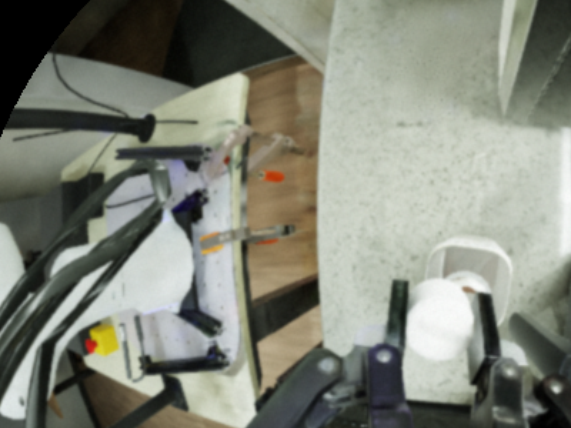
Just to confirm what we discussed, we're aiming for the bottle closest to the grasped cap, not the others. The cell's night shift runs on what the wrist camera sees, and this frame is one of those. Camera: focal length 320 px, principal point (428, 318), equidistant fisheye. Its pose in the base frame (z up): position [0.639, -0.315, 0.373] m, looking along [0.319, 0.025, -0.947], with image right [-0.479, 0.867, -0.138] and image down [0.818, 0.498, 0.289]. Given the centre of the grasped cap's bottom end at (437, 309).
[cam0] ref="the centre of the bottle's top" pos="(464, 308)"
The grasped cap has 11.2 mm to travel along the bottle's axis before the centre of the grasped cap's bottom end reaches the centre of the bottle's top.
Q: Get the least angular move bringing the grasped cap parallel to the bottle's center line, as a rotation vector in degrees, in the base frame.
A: [12, -2, 0]

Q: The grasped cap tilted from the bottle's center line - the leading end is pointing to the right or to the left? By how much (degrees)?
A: 11.2 degrees left

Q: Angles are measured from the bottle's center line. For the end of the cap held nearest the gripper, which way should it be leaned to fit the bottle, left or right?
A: left

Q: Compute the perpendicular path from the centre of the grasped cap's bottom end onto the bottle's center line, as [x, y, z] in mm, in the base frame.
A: [-4.6, 12.3, 0.0]

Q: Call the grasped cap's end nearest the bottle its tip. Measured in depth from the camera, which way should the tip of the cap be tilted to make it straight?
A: Away from the camera

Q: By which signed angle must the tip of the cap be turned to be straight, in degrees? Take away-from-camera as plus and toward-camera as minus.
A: +5.5°

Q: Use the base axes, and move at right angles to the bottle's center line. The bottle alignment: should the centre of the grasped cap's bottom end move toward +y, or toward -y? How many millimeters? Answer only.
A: 12.3 mm +y

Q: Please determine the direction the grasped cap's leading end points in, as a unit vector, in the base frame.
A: [-0.04, -0.21, -0.98]

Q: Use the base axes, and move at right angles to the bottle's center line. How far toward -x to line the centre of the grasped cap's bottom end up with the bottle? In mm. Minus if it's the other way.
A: 4.6

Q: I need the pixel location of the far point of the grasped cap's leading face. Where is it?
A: (429, 337)

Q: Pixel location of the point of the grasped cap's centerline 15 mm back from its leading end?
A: (439, 322)

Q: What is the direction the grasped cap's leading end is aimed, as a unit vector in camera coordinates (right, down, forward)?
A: [-0.03, -0.42, 0.91]

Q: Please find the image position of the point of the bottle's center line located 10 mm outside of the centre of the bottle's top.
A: (464, 313)

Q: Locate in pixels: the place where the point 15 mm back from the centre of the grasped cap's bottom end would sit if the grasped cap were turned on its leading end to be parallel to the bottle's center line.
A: (433, 318)

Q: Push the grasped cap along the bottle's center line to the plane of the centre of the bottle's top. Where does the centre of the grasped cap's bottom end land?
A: (439, 303)
